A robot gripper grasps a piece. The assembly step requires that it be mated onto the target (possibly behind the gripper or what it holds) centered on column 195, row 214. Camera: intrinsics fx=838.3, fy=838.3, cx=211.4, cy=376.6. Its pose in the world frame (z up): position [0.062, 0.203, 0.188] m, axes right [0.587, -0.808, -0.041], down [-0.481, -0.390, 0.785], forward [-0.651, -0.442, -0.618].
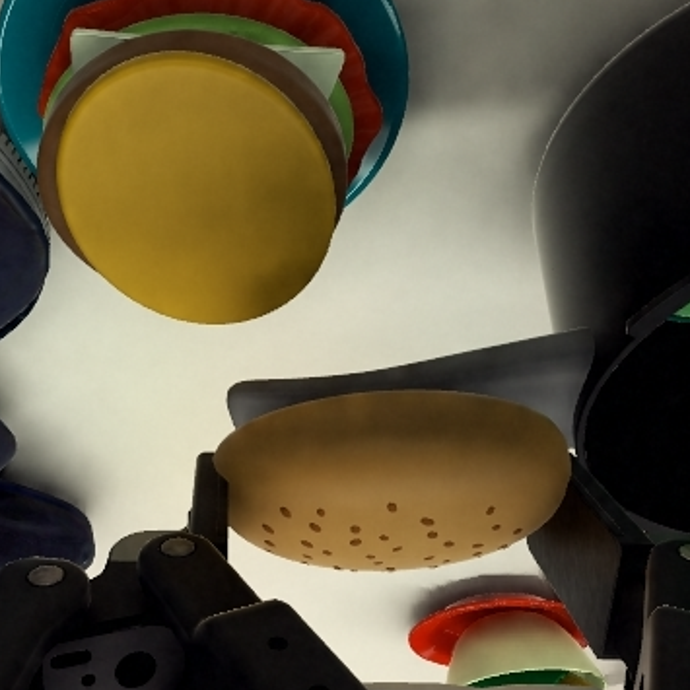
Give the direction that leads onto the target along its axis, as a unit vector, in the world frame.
[0.00, 0.00, -1.00]
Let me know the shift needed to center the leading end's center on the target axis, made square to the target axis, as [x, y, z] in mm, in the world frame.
[-7.5, 42.8, 0.0]
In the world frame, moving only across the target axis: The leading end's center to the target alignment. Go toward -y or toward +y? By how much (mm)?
+y, 43 mm
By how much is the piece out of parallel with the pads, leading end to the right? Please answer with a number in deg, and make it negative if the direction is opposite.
-1
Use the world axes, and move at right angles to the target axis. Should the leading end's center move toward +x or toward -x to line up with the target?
-x
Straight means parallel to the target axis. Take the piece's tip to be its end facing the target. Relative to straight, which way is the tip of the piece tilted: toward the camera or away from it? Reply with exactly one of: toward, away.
toward
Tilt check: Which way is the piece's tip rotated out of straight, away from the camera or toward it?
The tip is rotated 13° toward the camera.
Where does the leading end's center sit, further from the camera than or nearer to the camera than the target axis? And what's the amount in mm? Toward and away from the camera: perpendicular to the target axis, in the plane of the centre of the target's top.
Further, 22 mm
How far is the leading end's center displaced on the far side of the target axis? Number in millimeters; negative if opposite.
+22
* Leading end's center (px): (381,455)
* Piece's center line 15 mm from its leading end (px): (388,530)
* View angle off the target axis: 41 deg
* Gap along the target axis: 48 mm
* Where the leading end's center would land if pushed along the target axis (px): (364,282)
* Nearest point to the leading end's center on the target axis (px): (181,390)
